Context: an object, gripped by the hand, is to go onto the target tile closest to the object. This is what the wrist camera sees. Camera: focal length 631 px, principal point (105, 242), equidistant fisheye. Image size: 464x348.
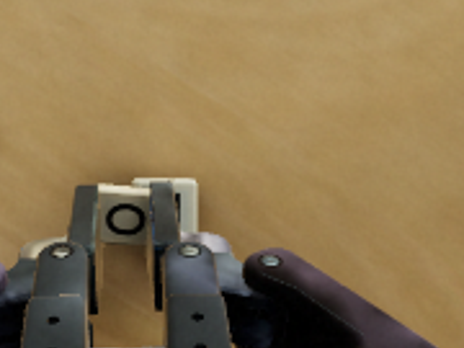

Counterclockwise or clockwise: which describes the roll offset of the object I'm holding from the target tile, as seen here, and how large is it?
Clockwise, 8°.
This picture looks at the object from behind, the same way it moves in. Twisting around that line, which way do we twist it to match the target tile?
Counterclockwise.
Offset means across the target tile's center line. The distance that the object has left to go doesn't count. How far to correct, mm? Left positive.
-12.4 mm
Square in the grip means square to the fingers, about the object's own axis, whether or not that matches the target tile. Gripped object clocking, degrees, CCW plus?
-7°
